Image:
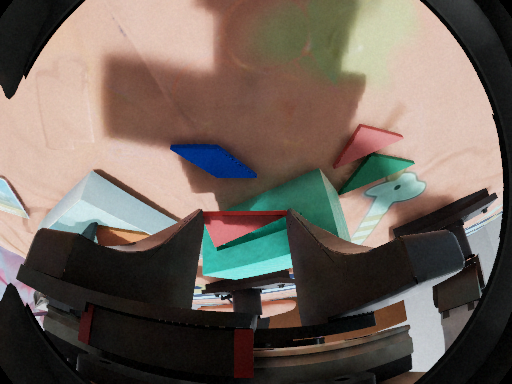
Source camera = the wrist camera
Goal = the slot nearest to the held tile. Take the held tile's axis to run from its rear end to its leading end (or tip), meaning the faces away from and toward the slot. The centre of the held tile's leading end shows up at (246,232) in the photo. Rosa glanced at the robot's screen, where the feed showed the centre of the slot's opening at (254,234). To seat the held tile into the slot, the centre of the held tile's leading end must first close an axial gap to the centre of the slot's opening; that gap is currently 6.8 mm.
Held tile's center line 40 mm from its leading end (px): (205,215)

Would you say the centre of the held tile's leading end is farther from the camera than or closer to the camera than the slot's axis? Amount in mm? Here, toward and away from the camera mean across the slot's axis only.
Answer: Farther, 3.3 mm

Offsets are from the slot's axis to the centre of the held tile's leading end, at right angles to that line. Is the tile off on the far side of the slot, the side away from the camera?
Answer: Yes
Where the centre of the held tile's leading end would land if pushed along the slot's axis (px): (251,234)
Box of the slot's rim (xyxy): [216, 212, 303, 251]
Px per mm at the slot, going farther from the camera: 0.9

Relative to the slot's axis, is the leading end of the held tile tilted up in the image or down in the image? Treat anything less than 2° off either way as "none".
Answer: none

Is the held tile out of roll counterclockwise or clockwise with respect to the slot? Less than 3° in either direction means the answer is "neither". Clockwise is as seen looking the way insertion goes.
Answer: neither

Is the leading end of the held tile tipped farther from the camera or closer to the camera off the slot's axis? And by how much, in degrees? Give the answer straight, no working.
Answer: Closer, 10°

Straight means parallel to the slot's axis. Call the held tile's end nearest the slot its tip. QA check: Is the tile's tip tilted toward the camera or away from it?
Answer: The tip is tilted 10° toward the camera.
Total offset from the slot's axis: 3.3 mm
